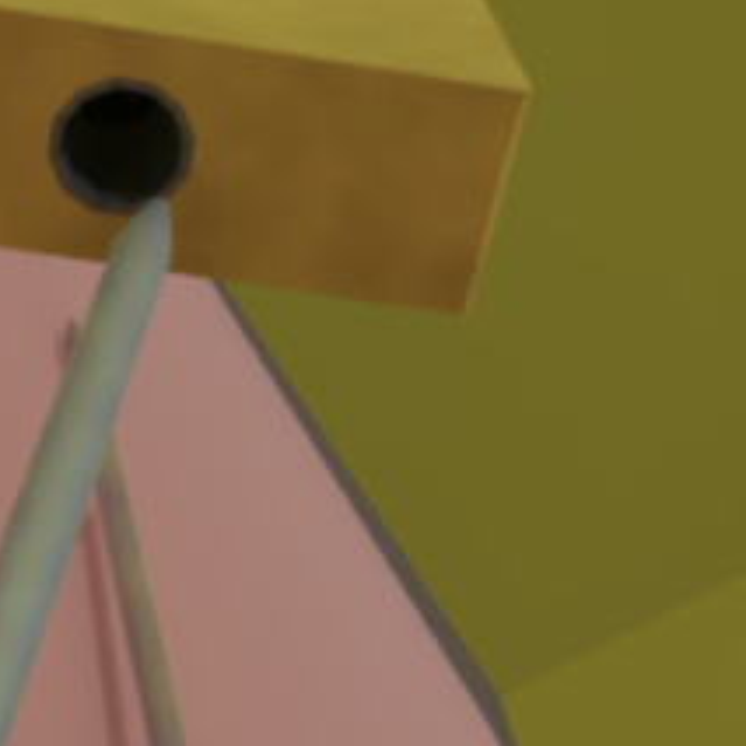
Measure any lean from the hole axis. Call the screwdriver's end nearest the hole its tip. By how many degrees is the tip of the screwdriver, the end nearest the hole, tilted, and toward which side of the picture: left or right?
12° to the right
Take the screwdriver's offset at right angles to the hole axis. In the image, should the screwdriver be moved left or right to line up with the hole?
Left
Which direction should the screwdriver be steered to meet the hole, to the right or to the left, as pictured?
It should be steered to the left.
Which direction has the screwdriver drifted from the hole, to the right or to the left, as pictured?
It has drifted to the right.
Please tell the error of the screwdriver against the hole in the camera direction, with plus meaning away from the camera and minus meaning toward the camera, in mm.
+3 mm
